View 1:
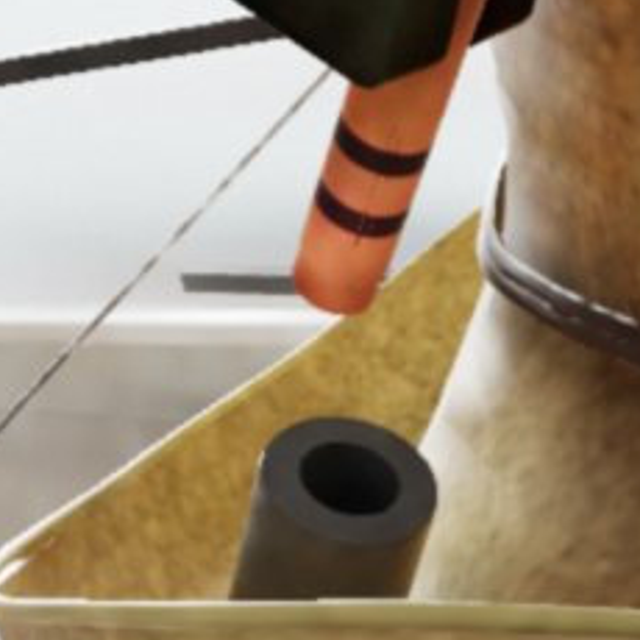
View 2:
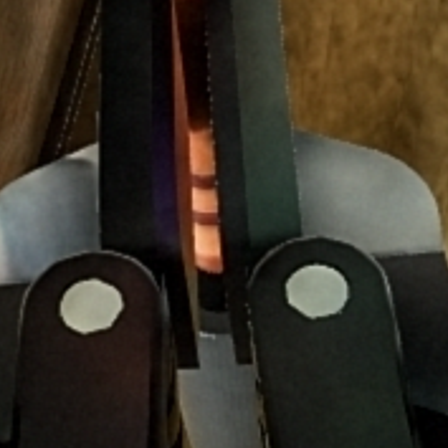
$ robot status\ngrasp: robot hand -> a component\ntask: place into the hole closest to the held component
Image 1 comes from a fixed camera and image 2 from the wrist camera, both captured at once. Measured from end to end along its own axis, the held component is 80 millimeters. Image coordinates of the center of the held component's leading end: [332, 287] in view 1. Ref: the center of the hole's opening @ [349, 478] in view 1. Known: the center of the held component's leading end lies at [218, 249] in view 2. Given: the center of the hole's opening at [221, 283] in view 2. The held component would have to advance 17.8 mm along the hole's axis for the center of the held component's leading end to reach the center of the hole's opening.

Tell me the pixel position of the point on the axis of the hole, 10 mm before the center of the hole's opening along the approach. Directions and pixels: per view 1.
[371, 396]
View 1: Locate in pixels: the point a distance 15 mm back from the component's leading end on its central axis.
[378, 152]
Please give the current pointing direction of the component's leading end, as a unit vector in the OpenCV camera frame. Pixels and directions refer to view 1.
[-0.20, 0.69, 0.70]
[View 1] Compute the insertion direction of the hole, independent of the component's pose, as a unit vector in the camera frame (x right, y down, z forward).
[-0.15, 0.73, 0.66]
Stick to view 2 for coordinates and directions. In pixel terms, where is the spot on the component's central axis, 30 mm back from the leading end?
[199, 75]
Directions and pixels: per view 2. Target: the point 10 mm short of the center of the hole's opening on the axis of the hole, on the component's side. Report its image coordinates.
[216, 241]
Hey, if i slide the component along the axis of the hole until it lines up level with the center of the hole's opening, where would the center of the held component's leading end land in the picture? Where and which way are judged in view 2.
[226, 324]
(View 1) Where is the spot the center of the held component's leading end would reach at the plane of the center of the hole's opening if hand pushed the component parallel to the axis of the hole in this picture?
[295, 437]
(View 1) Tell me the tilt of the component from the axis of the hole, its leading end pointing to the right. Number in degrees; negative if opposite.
-4
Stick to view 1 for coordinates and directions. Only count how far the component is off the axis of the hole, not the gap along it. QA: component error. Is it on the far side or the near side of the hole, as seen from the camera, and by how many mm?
Far side, 3 mm
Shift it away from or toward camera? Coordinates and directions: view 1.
Toward
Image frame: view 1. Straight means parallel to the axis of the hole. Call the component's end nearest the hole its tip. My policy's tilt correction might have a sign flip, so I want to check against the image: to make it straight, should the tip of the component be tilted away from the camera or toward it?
The tip should be tilted toward the camera.
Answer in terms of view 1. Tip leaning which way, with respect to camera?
Away from the camera.
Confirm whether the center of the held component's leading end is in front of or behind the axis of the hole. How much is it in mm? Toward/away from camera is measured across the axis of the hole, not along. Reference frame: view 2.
In front, 7 mm
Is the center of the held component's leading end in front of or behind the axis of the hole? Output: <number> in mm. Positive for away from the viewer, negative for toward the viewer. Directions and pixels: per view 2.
-7
